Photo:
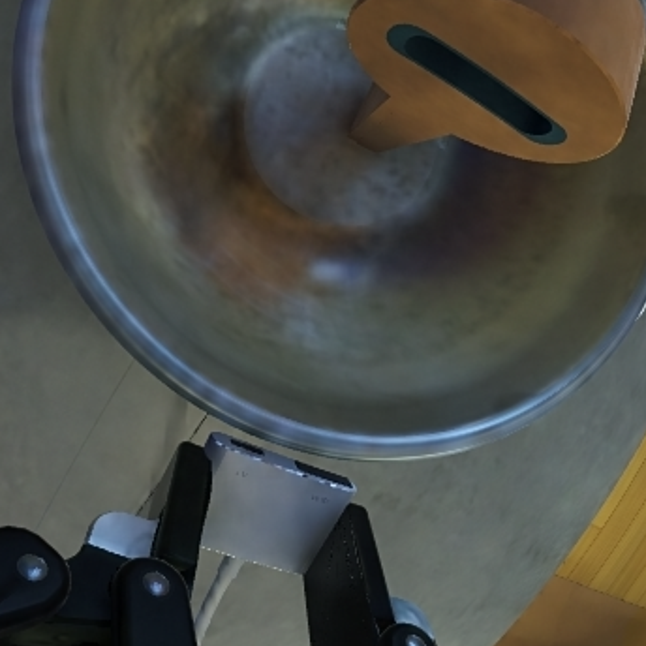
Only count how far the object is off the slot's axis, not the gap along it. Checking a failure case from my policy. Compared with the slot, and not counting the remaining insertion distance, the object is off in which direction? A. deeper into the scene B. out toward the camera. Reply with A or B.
A
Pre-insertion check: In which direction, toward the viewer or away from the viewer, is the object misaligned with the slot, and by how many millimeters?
Away from the viewer, 7.4 mm
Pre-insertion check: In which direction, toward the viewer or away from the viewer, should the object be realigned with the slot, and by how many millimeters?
Toward the viewer, 7.4 mm
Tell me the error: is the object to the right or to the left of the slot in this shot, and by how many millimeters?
To the left, 4.5 millimeters
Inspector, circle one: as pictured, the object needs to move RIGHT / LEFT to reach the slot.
Right
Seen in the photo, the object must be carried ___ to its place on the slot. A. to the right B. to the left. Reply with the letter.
A
